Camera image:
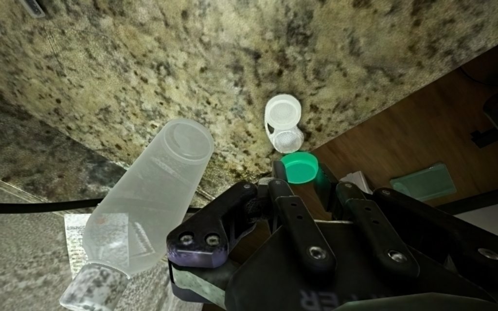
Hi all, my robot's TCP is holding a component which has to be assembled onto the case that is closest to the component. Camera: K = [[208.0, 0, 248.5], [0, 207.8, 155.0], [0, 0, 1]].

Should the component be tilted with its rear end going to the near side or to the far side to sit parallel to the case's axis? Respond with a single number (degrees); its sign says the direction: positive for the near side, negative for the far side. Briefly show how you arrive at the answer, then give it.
If it were straight, the component would be seen about 44° from end-on
It's seen about 51° from end-on
Its rear end leans 51 - 44 = 7° to the far side, so its leading end points to the near side
Final answer: 7
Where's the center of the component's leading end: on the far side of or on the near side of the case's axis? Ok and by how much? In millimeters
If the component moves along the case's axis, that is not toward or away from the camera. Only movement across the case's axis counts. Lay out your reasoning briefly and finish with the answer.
Leading end at [297, 164], case at [287, 142]
Gap along the axis ≈ 37.1 mm
Pushed straight on, it lands at [296, 137]
Its miss has a component of 5.1 px to the near side
Scale that way ≈ 0.84 px/mm
Offset = 5.1 / 0.84 = 6.1 mm
Final answer: Near side, 6.1 mm
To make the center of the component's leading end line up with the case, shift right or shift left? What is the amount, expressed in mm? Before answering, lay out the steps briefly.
Leading end at [297, 164], case at [287, 142]
Gap along the axis ≈ 37.1 mm
Pushed straight on, it lands at [296, 137]
Its miss has a component of 9.3 px right
Scale that way ≈ 1.07 px/mm
Offset = 9.3 / 1.07 = 8.7 mm
Final answer: Left, 8.7 mm
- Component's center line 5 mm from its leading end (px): [298, 169]
